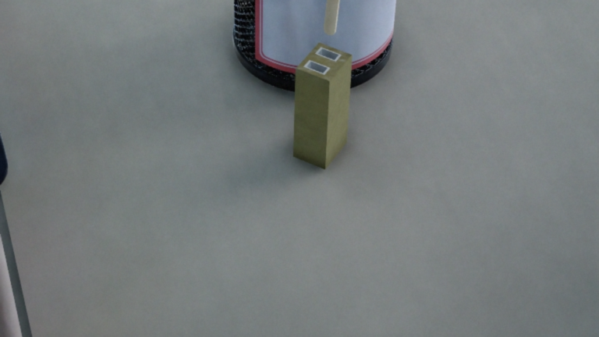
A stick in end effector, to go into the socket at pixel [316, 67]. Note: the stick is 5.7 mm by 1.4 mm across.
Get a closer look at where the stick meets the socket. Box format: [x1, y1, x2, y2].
[270, 0, 390, 120]
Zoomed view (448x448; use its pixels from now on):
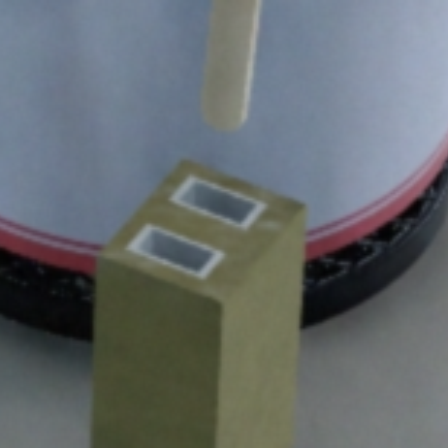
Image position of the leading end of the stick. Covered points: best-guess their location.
(221, 129)
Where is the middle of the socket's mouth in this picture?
(175, 251)
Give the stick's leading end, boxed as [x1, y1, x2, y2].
[201, 120, 241, 138]
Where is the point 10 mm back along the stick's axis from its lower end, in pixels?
(229, 58)
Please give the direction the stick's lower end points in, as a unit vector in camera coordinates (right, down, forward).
[-0.09, 0.79, 0.61]
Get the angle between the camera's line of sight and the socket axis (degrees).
50 deg
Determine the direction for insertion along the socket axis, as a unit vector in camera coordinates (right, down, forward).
[-0.02, 0.72, 0.70]
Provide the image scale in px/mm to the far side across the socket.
5.4
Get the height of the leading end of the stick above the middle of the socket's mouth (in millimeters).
8.6 mm
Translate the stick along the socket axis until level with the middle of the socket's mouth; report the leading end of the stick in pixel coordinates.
(218, 184)
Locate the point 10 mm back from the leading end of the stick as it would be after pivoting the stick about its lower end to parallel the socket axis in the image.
(224, 64)
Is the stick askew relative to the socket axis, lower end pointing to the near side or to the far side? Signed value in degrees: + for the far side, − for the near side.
-7
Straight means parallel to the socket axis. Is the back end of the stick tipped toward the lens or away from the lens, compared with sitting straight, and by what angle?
Away from the lens, 7°
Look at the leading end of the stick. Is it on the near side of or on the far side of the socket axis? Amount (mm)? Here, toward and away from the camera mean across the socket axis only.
far side, 13.0 mm
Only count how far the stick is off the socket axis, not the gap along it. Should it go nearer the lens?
Yes
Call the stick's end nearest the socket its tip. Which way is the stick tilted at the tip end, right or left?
Left
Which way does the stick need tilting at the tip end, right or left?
Right
